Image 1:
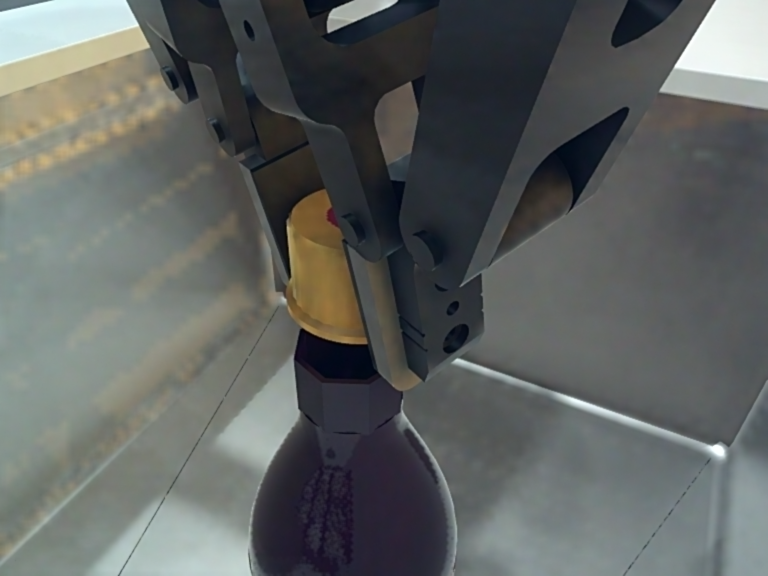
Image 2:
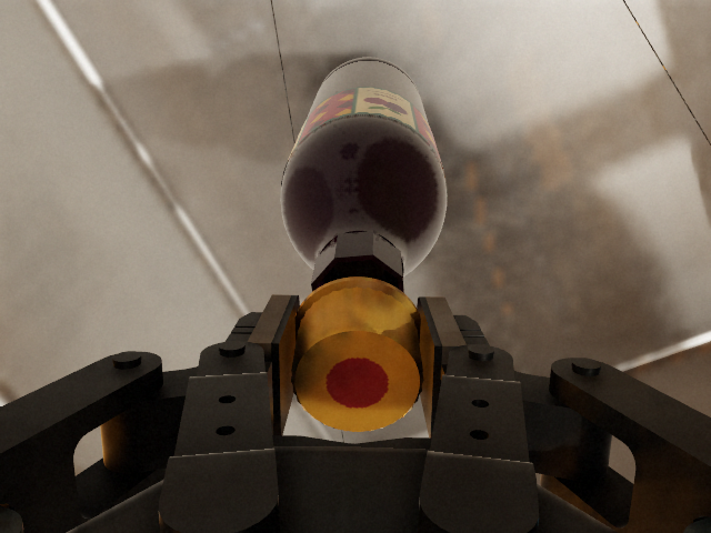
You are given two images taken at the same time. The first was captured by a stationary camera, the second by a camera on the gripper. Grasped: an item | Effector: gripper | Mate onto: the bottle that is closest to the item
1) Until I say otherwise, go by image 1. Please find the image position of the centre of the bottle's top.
[349, 345]

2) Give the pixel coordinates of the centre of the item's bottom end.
[362, 295]

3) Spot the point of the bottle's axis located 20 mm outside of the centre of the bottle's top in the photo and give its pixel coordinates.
[348, 273]

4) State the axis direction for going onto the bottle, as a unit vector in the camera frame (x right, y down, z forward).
[-0.02, 0.80, 0.60]

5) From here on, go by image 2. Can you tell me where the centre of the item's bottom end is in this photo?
[357, 334]

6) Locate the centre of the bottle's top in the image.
[358, 297]

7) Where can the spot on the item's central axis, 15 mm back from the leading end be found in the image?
[357, 370]

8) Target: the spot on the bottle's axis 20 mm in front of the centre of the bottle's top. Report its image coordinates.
[356, 337]

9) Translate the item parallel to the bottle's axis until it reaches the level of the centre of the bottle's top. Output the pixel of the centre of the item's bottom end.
[358, 309]

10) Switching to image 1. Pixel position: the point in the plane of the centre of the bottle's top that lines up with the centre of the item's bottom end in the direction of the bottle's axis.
[362, 338]

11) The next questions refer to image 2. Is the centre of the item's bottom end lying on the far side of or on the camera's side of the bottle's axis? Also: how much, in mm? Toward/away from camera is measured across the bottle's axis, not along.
far side, 4 mm

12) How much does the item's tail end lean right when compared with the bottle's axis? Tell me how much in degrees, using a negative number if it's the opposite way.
1.4

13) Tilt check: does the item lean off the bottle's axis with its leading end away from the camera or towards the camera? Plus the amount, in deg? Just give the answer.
towards, 0.5°
